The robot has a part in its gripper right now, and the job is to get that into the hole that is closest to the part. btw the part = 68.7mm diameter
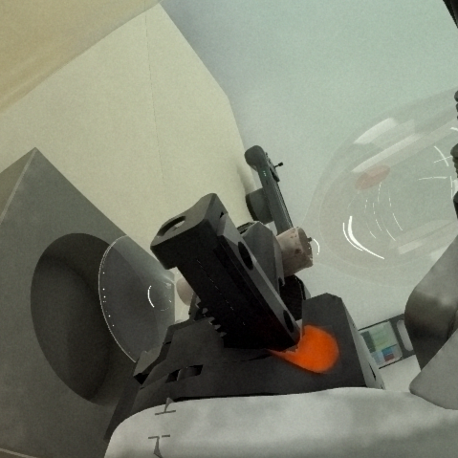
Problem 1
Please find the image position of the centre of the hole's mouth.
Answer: (104, 317)
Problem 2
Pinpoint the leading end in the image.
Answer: (151, 303)
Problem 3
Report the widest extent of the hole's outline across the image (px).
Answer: 180 px
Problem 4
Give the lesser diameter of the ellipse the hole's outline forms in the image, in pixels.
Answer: 118 px
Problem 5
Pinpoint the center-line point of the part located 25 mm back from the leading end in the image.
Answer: (194, 288)
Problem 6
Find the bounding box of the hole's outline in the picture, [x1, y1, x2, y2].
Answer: [30, 233, 159, 406]
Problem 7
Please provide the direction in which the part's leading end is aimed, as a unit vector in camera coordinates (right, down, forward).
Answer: [-0.88, 0.43, 0.19]
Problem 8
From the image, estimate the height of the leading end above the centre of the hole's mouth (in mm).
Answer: 3.5 mm
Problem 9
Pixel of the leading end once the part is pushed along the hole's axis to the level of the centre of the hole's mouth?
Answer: (145, 305)
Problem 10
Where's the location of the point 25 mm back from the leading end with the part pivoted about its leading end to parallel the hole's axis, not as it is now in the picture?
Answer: (195, 289)
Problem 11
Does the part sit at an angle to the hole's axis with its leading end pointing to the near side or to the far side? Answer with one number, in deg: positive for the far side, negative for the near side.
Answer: 2.1
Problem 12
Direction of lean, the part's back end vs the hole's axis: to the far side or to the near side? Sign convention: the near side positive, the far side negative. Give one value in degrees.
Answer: 2.1
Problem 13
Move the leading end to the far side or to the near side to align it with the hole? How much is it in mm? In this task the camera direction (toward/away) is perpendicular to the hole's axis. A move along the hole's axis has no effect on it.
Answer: Near side, 31.5 mm
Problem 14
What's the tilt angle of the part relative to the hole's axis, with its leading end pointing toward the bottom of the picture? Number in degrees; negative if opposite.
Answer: 0.7
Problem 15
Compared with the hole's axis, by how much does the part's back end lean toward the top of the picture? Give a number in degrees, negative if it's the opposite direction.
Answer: 0.7
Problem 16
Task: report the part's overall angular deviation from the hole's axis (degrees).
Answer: 2.2°
